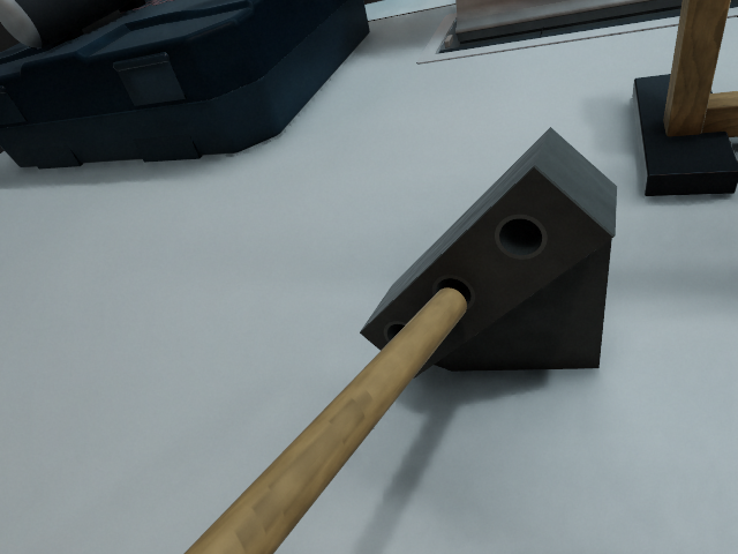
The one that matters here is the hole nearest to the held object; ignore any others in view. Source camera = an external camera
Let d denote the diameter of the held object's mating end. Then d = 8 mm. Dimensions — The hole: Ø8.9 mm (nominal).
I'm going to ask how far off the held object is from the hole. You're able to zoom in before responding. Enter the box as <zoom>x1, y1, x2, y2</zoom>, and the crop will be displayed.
<zoom>390, 250, 520, 380</zoom>
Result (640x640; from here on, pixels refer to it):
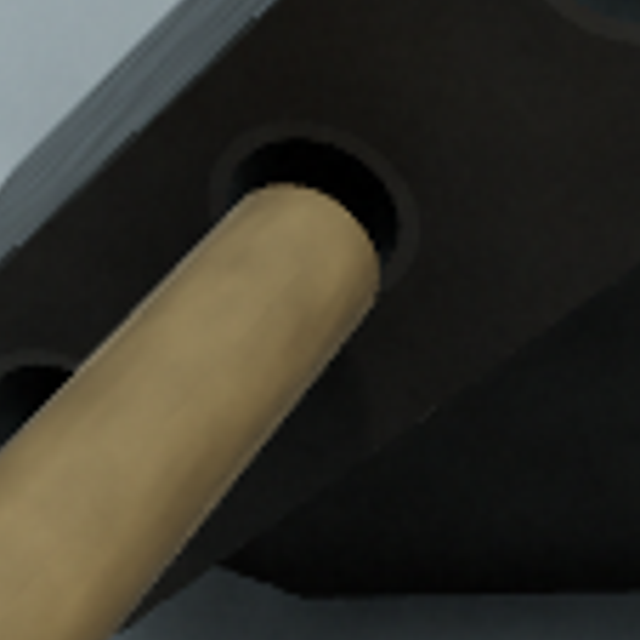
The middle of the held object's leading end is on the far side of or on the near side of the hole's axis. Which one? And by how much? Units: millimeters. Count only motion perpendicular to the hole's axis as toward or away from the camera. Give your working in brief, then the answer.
Leading end at (308, 251), hole at (311, 214)
Gap along the axis ≈ 4.8 mm
Pushed straight in, it lands at (334, 196)
Its miss has a component of 26.1 px to the near side
Scale that way ≈ 15.84 px/mm
Offset = 26.1 / 15.84 = 1.6 mm
Answer: near side, 1.6 mm
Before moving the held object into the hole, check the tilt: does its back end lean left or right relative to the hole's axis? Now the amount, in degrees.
left, 9°
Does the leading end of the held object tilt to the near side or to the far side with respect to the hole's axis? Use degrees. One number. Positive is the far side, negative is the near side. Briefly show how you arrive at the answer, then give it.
Leading end at (308, 251)
20 mm back along its center line: (130, 455)
If it were straight, that would be at (177, 523)
The difference has a component of 33.9 px to the near side
At about 16.8 px/mm, that's 33.9 / 16.8 = 2.0 mm
Its back end leans asin(2.0 / 20) = 6° that way, so its leading end points to the far side
Answer: 6
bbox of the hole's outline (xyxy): [226, 138, 398, 287]
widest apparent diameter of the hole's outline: 180 px
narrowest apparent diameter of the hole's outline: 139 px
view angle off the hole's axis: 38°
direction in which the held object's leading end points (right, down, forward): [0.51, -0.38, 0.77]
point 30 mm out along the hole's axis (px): (110, 626)
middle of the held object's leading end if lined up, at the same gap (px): (284, 269)
